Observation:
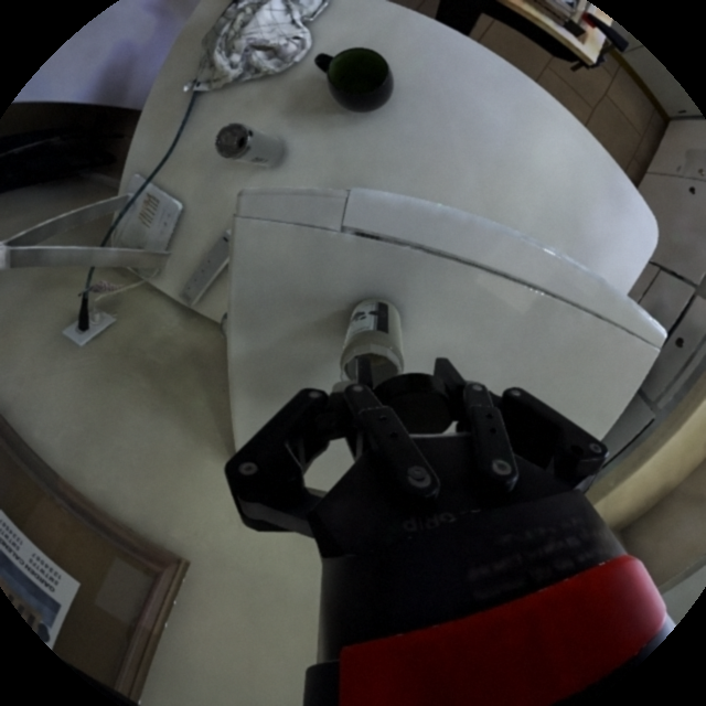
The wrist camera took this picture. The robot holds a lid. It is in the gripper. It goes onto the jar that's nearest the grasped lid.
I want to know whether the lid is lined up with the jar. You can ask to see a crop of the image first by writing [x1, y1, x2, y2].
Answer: [270, 260, 480, 470]
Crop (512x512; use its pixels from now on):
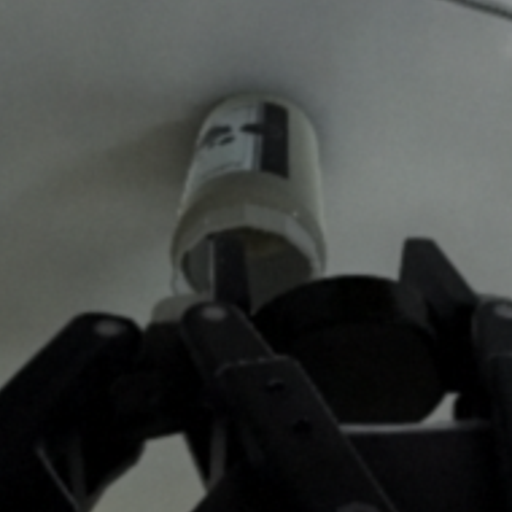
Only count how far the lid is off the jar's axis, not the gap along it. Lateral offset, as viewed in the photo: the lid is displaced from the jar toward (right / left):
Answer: Right
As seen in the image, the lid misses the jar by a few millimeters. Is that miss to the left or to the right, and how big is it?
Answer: To the right, 22 mm
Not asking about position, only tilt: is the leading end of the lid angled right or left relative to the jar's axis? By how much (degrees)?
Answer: Left, 5°
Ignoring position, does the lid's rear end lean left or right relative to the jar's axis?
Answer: Right
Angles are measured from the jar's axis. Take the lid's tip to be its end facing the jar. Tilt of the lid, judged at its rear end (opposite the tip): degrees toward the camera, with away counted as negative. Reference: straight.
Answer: -9°
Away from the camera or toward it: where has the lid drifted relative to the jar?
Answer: Toward it
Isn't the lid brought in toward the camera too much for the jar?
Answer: Yes
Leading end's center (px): (339, 350)
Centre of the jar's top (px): (245, 286)
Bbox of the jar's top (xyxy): [171, 221, 321, 344]
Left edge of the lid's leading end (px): (235, 357)
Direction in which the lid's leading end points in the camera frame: [0.01, -0.63, 0.78]
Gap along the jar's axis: 32 mm
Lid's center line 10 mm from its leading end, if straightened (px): (341, 382)
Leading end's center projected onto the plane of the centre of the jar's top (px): (332, 267)
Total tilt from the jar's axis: 10°
